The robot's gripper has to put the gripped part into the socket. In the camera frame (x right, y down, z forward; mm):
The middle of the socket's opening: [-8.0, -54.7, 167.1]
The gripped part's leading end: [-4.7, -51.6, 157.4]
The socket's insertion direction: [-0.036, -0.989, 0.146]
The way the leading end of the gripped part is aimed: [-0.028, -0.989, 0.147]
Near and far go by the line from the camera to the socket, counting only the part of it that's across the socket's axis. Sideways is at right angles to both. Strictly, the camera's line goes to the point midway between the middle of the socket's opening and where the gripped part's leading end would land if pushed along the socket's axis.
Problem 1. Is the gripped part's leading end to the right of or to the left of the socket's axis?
right
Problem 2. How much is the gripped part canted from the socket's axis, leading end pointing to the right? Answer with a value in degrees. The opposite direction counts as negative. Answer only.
0
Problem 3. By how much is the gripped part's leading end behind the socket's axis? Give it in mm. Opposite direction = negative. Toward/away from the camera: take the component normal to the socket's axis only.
-9.2
